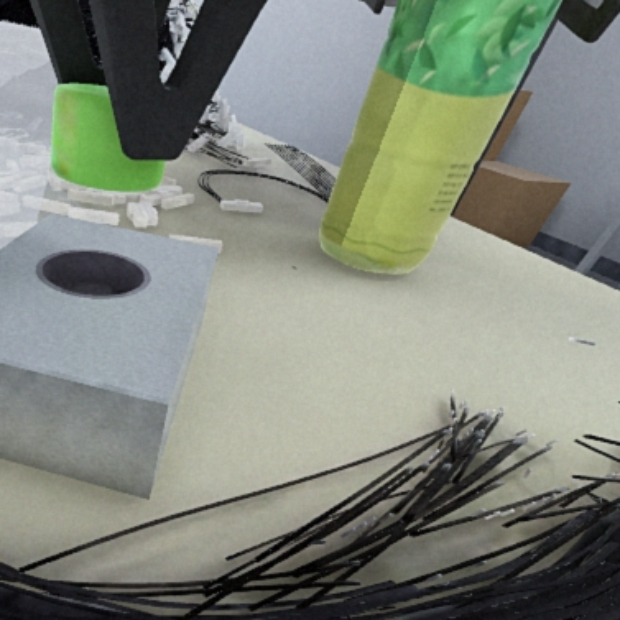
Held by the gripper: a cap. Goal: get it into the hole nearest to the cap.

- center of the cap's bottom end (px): [107, 175]
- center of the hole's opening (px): [94, 271]
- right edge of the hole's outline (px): [144, 276]
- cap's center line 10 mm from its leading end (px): [110, 133]
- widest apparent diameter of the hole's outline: 102 px
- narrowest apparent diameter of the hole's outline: 43 px
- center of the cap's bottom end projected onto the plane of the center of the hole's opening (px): [100, 272]
